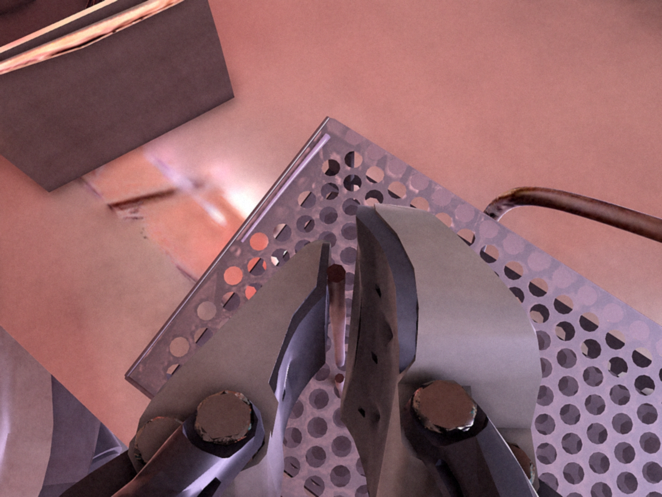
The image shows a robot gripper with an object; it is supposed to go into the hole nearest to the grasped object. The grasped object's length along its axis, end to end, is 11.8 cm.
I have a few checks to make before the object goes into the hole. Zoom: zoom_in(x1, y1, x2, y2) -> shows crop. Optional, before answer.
zoom_in(300, 320, 400, 420)
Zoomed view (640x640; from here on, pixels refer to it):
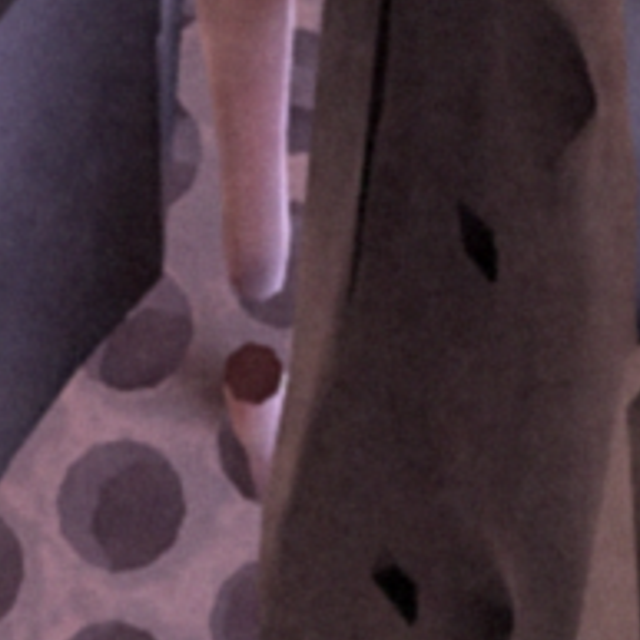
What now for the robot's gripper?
Swing the object's rear end 3 degrees toward the bottom of the picture, pivoting on its lower end. Move the object 2 mm right and 2 mm toward the top of the picture. Then push it straight in.
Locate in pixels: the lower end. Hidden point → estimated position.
(257,271)
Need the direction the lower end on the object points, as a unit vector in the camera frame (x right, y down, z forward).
[0.02, 0.31, 0.95]
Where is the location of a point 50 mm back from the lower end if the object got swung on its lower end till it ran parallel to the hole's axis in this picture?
(240,178)
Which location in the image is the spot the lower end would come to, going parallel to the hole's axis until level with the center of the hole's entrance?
(262,304)
